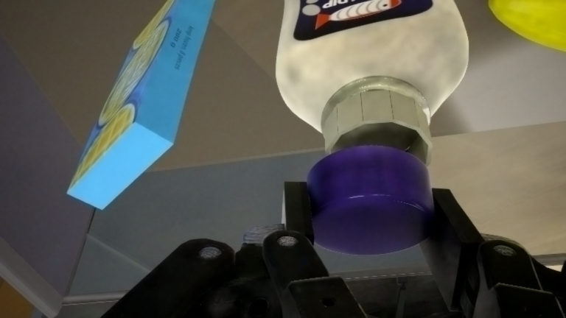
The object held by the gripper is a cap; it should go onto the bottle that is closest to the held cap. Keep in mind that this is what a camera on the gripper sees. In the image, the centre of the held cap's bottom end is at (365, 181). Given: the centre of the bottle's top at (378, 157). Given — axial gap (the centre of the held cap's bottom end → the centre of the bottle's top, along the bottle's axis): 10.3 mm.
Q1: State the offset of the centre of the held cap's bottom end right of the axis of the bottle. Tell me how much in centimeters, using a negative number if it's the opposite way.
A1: -0.50
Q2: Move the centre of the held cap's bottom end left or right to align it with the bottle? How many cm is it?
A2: right, 0.50 cm
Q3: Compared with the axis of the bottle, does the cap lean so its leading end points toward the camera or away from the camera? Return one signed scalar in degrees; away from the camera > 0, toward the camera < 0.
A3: -8.4
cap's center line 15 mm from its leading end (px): (368, 222)
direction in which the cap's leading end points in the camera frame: [0.02, -0.83, 0.56]
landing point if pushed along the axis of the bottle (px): (363, 158)
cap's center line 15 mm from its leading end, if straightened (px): (368, 218)
